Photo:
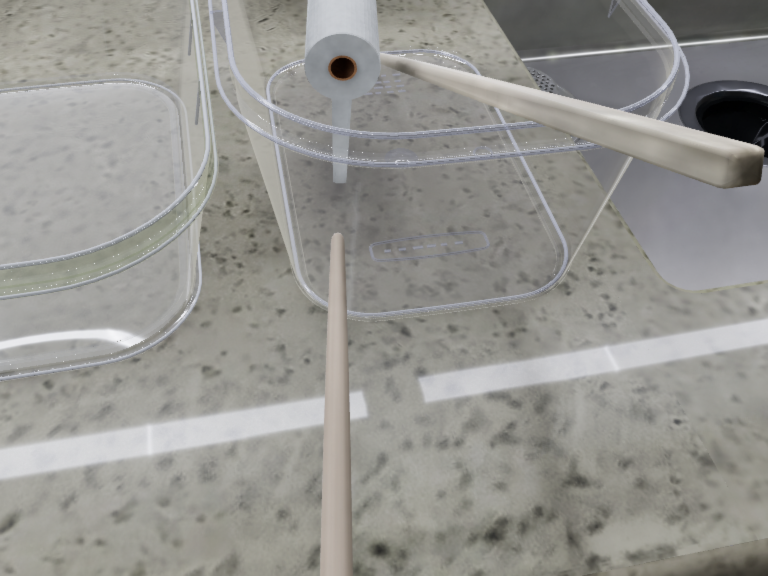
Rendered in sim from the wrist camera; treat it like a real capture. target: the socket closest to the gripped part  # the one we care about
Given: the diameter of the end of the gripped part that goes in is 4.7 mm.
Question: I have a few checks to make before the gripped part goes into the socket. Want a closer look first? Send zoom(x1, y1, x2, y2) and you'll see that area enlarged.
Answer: zoom(110, 0, 510, 400)
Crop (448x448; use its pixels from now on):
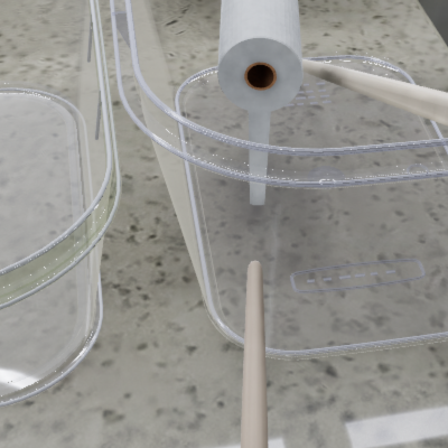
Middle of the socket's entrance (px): [260, 76]
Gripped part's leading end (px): [255, 263]
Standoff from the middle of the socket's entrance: 77.4 mm
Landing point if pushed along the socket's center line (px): [255, 83]

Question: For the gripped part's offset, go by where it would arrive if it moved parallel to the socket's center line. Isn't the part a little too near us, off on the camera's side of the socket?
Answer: No

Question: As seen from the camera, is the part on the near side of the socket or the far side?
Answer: far

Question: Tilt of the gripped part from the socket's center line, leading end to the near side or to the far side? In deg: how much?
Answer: 1° to the far side
